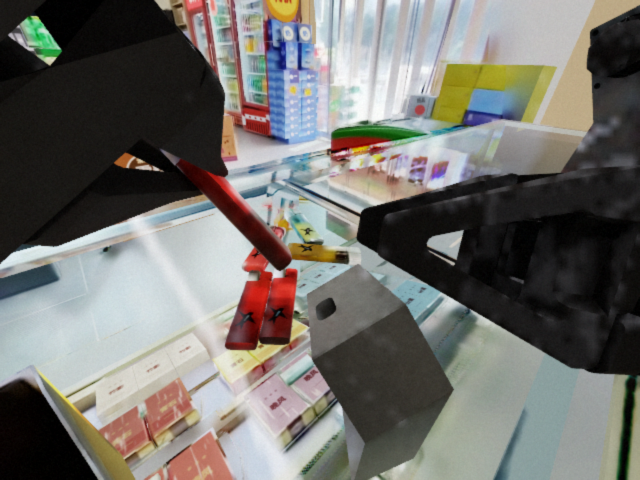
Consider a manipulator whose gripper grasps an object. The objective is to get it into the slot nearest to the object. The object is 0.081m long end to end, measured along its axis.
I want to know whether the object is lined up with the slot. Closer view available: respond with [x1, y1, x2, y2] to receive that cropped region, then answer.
[100, 90, 370, 360]
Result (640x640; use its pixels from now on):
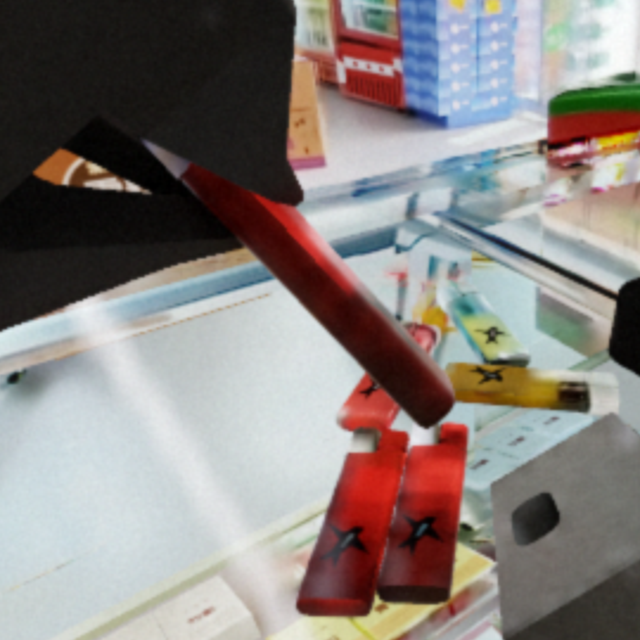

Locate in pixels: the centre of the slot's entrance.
[534, 517]

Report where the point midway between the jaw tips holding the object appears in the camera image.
[259, 200]

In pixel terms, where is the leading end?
[439, 405]

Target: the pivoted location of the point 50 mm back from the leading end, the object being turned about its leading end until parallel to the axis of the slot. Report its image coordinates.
[315, 204]

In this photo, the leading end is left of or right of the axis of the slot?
Left

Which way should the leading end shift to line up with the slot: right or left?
Right

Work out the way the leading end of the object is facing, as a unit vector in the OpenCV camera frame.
[0.62, 0.73, 0.29]

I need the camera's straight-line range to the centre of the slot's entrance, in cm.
14.1 cm

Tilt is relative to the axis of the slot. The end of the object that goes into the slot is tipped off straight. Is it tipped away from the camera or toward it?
away

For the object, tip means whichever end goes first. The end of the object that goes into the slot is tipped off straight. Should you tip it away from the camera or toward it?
toward

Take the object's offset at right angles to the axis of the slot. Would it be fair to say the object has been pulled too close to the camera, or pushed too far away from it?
pushed

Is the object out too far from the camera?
Yes

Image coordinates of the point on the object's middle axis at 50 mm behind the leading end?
[271, 225]

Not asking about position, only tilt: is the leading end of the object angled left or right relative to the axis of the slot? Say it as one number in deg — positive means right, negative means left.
11

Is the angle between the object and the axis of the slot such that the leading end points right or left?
Right

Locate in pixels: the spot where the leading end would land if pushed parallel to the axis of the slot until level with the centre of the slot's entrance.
[511, 522]
